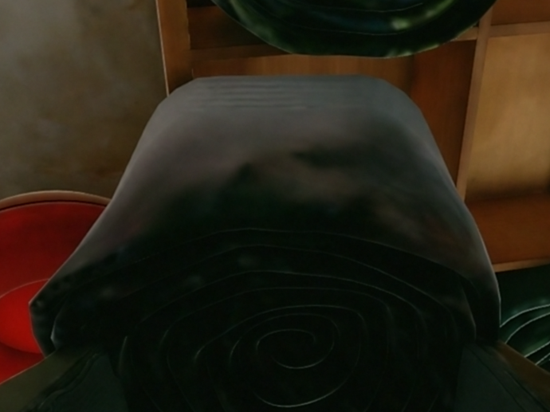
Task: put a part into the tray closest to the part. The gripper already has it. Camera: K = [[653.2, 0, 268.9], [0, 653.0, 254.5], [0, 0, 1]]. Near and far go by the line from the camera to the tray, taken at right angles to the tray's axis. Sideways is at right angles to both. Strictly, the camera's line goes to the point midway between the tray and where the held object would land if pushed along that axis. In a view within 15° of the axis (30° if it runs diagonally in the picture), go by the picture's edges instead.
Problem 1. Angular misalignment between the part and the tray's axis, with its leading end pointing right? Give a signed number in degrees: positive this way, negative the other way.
+11

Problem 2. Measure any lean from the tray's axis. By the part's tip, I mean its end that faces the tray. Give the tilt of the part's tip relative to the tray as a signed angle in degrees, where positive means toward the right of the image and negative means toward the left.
+11°

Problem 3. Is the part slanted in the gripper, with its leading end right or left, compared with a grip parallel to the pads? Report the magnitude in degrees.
0 deg

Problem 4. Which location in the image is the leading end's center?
(285, 211)

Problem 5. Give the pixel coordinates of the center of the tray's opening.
(335, 181)

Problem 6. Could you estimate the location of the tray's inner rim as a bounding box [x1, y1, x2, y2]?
[190, 38, 480, 301]

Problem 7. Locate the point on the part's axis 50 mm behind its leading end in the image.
(283, 325)

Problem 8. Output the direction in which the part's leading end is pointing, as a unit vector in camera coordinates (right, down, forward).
[0.03, -0.57, 0.82]

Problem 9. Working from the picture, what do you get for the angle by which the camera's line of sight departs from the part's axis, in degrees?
31 deg

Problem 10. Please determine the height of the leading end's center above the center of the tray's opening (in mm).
15 mm

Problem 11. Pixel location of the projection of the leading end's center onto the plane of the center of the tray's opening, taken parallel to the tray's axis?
(275, 187)
